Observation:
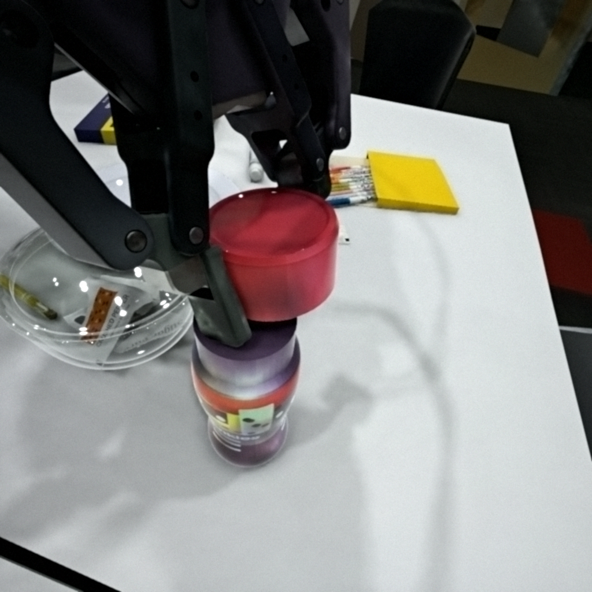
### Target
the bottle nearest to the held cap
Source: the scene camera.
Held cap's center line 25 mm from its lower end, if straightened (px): x=276, y=225

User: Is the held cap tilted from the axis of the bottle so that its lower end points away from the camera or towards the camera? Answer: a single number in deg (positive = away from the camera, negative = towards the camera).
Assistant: -6

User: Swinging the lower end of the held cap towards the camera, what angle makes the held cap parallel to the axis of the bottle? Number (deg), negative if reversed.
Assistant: -6
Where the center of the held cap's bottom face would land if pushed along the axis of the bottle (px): x=272, y=295
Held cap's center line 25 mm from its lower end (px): x=268, y=221
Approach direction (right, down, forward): [-0.08, 0.69, 0.72]
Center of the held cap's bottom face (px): x=273, y=276
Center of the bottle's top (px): x=245, y=316
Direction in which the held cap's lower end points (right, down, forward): [0.03, 0.76, 0.65]
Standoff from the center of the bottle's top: 1.1 cm

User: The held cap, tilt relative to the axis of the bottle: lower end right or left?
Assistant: Right

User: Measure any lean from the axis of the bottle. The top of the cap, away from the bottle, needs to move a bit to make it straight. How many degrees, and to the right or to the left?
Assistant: 6° to the right
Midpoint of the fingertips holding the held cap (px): x=275, y=299

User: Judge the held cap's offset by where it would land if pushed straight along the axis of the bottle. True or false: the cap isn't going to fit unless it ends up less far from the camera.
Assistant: True

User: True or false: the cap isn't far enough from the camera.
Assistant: False
